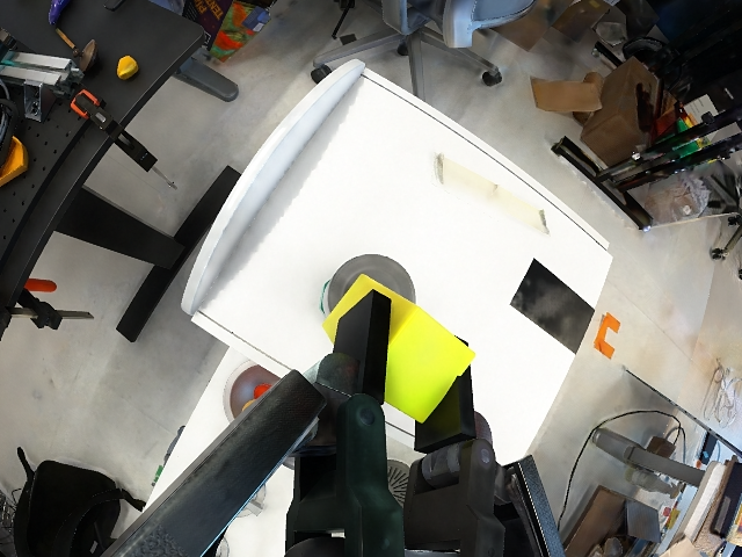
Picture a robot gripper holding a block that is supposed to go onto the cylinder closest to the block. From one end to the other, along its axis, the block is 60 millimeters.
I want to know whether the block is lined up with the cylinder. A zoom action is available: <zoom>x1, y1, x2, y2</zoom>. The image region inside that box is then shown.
<zoom>290, 220, 490, 420</zoom>
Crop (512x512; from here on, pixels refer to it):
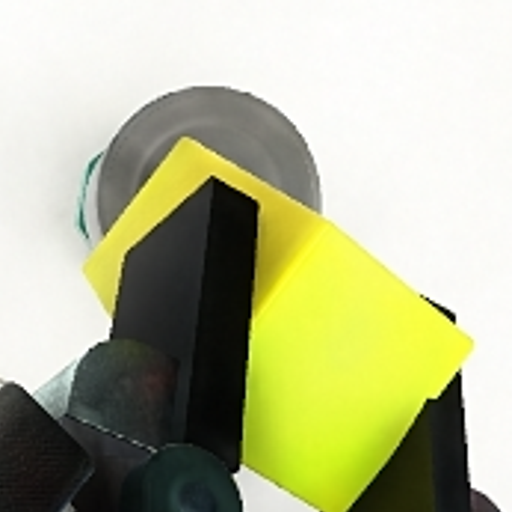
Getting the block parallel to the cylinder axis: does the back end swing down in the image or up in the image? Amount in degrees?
15° up
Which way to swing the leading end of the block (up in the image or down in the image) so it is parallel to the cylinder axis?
Down
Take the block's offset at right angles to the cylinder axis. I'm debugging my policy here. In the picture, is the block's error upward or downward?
Downward
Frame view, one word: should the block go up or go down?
up
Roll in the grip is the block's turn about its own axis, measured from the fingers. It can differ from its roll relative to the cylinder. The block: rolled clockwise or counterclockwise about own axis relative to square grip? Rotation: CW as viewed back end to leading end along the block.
Clockwise
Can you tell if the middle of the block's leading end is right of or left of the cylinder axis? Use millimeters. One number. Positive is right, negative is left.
-4
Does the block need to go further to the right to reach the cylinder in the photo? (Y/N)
Y
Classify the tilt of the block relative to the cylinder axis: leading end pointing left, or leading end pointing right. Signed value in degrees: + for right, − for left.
-8
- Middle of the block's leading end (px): (192, 248)
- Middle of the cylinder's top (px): (208, 204)
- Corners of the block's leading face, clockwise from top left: (183, 133), (300, 228), (201, 355), (78, 268)
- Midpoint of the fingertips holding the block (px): (296, 280)
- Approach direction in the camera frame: [-0.16, 0.08, 0.98]
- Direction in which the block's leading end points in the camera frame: [-0.30, -0.18, 0.94]
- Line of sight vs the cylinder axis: 10°
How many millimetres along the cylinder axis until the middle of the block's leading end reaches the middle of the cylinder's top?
Hard to tell when looking along the axis: about 0 to 13 mm. A side view would help.
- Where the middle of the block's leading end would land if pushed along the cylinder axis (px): (185, 247)
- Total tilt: 17°
